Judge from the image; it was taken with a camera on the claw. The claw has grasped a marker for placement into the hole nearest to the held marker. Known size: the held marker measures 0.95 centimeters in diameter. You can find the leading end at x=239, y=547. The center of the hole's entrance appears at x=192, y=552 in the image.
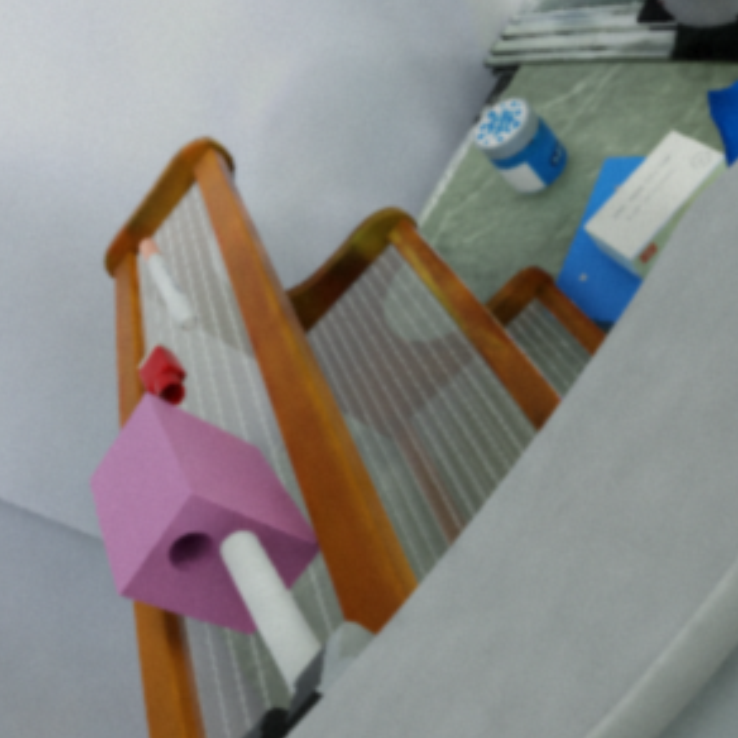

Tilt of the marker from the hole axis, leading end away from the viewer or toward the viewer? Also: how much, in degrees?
0 deg
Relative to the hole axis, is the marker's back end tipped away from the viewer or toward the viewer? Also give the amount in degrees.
0 deg
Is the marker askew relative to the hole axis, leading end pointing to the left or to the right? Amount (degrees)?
1 deg left
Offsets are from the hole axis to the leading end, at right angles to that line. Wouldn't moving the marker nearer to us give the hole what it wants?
No
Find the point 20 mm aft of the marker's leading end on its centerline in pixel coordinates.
x=268, y=600
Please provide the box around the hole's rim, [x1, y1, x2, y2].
[168, 532, 216, 571]
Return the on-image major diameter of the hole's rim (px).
50
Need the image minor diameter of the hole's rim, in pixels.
37
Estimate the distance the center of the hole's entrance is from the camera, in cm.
17.3 cm
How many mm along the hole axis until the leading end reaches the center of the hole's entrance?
6.8 mm
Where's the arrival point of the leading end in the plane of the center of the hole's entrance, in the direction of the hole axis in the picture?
x=230, y=530
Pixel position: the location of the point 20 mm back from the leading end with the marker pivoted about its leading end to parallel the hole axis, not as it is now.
x=267, y=601
